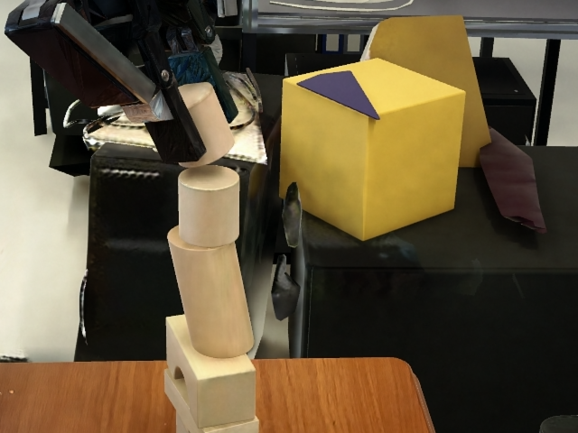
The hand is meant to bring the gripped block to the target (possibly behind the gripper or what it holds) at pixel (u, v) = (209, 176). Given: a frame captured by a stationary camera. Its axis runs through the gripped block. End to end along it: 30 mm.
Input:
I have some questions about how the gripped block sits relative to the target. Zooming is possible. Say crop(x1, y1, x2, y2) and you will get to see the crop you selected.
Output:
crop(150, 60, 290, 200)
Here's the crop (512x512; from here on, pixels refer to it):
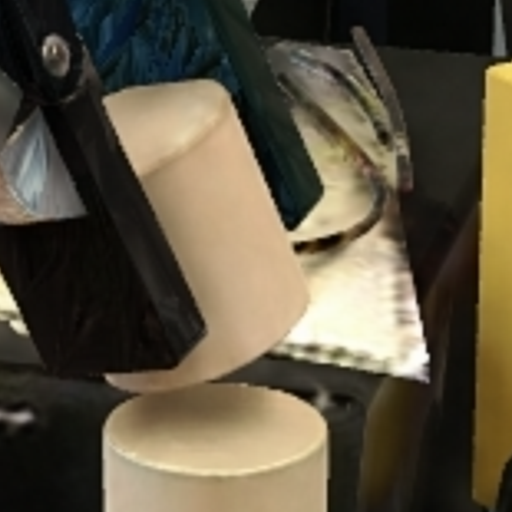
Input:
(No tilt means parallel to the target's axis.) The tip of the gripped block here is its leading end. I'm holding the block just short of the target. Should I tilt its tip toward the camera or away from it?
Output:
Toward the camera.
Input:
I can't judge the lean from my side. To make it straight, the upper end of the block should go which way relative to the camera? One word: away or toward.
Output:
away
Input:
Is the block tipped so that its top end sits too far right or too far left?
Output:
left
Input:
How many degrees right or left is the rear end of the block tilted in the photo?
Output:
21° left.
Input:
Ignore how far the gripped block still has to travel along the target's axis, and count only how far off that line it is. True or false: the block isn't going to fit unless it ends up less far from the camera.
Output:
True
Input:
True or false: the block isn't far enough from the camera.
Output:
False
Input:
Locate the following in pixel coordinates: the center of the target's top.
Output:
(217, 424)
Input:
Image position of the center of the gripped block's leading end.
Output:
(207, 333)
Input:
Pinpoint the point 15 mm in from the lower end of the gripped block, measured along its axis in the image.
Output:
(164, 234)
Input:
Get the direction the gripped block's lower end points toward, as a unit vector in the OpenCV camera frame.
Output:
[0.33, 0.81, 0.48]
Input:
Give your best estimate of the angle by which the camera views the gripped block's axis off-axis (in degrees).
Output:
66
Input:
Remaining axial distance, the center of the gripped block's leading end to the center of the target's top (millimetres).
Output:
8.0 mm
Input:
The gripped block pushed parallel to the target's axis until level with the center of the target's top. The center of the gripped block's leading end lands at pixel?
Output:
(207, 390)
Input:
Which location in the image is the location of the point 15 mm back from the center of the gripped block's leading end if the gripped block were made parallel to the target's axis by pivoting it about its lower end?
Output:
(207, 223)
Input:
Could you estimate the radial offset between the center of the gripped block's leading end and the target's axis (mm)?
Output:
11.1
